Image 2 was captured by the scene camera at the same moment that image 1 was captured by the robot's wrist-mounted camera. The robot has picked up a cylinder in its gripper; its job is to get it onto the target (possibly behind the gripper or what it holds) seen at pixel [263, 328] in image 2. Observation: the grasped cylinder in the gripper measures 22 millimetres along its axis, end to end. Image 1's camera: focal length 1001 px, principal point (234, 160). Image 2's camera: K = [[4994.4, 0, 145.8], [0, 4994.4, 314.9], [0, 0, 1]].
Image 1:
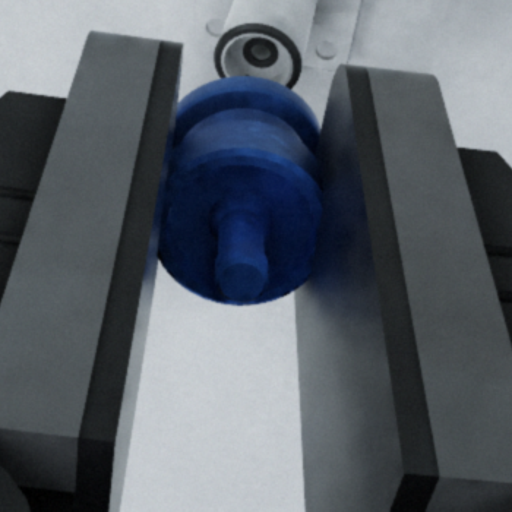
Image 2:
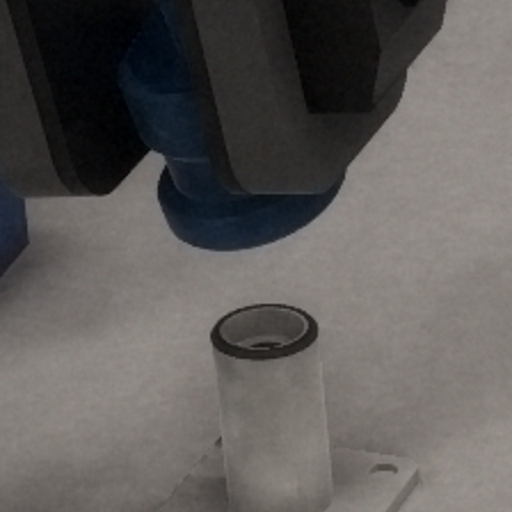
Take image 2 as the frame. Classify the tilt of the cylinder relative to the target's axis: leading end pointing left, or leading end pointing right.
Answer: Right
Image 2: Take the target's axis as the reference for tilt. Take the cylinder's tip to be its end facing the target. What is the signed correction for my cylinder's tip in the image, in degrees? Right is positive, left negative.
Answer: -13°
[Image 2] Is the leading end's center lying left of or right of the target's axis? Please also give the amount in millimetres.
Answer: Right, 0.6 mm
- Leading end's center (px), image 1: (240, 148)
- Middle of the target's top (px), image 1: (257, 64)
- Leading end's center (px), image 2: (258, 196)
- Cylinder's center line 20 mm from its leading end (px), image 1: (242, 265)
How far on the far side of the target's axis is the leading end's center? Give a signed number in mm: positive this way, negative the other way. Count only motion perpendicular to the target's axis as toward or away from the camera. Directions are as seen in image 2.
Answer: 2.4
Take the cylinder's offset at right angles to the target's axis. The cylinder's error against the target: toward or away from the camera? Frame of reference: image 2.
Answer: Away
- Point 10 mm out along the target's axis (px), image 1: (238, 124)
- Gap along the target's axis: 10.2 mm
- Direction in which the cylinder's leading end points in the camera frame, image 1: [0.00, -0.42, 0.91]
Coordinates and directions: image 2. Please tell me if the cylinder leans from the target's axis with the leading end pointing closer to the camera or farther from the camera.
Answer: Farther
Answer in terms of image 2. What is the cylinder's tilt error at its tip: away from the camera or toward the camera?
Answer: The tip is off by 9° away from the camera.
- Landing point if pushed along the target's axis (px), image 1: (259, 86)
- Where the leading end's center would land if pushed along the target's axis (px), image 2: (269, 312)
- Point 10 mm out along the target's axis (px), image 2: (252, 213)
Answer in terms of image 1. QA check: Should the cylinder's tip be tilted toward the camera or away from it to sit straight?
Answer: The tip should be tilted 15° toward the camera.
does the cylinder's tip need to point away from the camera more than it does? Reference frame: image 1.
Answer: no
